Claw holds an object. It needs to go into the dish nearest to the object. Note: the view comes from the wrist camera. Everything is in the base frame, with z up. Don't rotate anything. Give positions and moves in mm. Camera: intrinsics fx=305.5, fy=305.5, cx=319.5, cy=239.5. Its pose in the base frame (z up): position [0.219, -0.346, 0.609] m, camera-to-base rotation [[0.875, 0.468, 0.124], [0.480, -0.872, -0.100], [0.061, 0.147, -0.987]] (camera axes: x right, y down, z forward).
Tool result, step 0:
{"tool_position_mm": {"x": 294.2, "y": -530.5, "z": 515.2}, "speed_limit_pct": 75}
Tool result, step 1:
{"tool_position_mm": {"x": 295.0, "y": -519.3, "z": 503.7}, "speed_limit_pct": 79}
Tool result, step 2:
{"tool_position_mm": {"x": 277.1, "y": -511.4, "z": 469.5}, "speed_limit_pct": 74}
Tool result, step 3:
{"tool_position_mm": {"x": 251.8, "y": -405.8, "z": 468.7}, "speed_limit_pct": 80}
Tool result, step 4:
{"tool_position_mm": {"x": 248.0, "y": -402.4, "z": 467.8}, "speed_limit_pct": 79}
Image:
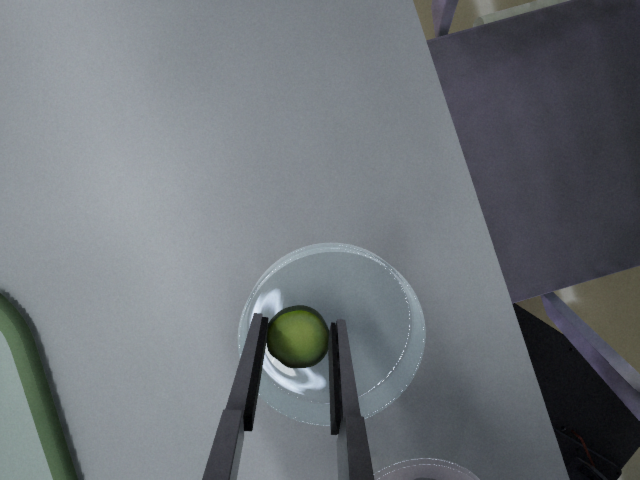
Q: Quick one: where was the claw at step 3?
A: {"x": 251.8, "y": -405.8, "z": 468.7}

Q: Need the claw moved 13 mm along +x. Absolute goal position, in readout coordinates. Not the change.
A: {"x": 261.0, "y": -402.4, "z": 467.8}
